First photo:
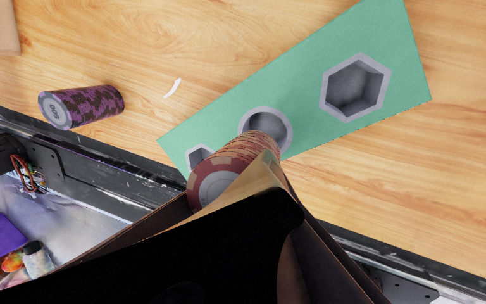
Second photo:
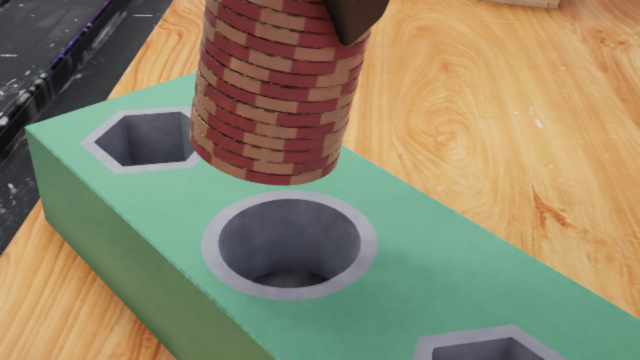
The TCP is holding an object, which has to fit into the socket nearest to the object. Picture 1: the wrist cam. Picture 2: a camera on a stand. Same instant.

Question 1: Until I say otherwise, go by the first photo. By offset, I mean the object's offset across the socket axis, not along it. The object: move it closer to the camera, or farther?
Closer

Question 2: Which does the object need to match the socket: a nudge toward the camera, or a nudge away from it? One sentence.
It needs a nudge toward the camera.

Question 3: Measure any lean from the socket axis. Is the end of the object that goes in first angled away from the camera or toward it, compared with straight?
away
